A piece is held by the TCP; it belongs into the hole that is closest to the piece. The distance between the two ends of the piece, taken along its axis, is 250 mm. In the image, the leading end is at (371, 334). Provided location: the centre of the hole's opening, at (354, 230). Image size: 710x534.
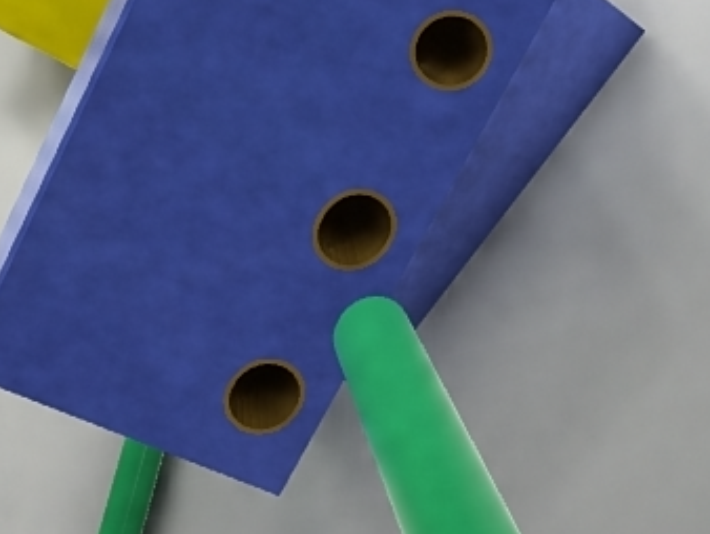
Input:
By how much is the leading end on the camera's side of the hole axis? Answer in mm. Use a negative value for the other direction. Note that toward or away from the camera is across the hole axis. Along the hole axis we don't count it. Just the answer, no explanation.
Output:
3.8

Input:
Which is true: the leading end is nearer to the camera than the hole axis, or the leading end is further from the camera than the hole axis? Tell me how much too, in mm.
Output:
3.8 mm nearer

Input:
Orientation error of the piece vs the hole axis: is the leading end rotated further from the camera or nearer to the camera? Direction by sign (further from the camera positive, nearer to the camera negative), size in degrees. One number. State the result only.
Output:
5

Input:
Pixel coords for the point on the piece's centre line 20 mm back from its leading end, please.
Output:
(404, 415)

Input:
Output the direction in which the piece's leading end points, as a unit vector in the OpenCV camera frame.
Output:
[-0.11, -0.21, 0.97]

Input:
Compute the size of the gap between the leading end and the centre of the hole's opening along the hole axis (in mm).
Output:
35.2

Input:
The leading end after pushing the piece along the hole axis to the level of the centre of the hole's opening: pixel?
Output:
(342, 205)
